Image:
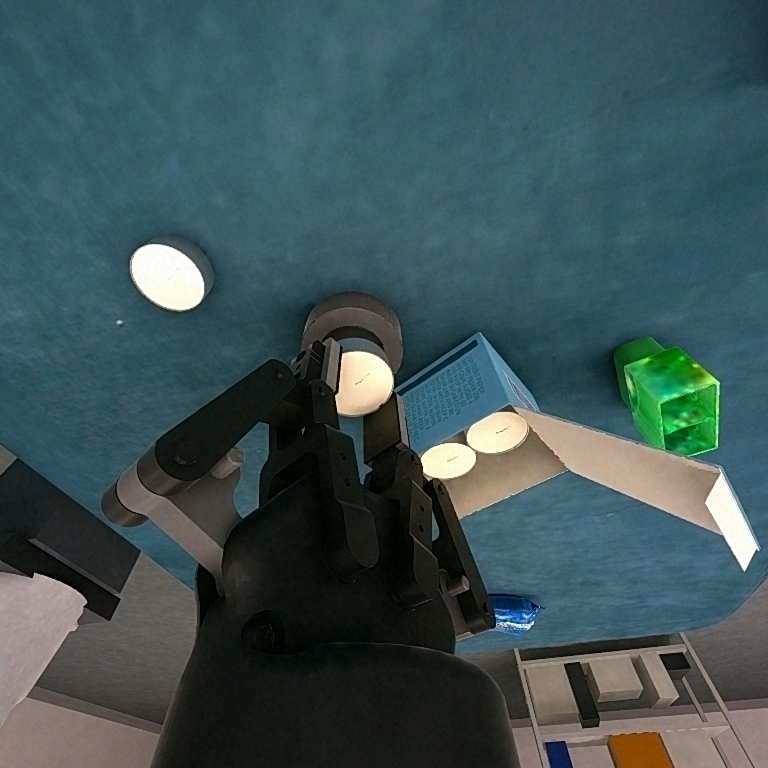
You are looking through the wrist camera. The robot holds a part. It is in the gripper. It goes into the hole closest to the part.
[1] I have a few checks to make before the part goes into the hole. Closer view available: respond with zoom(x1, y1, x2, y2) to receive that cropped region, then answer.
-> zoom(280, 230, 460, 410)
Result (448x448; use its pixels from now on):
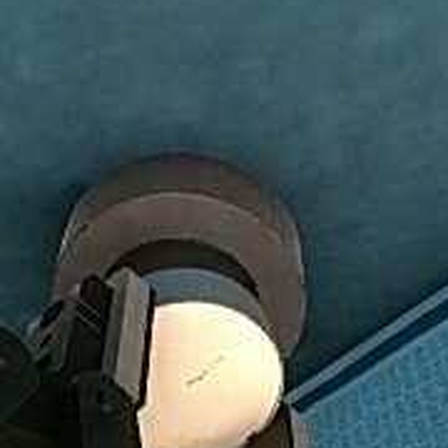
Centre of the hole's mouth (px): (179, 309)
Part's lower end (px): (182, 349)
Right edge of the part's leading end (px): (270, 351)
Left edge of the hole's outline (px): (97, 302)
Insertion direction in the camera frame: [-0.02, -0.62, 0.78]
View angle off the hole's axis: 34.2°
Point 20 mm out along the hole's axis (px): (175, 358)
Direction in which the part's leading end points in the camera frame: [-0.16, -0.52, 0.84]
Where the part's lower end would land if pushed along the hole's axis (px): (188, 270)

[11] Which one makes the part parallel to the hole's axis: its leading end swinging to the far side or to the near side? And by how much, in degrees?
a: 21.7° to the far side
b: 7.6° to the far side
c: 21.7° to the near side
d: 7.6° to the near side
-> d

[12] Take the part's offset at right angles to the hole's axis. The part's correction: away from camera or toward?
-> Away from the camera.

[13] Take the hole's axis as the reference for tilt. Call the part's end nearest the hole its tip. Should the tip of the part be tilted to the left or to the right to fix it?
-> The tip should be tilted to the right.

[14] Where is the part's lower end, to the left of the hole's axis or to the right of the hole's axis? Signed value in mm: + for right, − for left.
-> 1
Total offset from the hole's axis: 12 mm
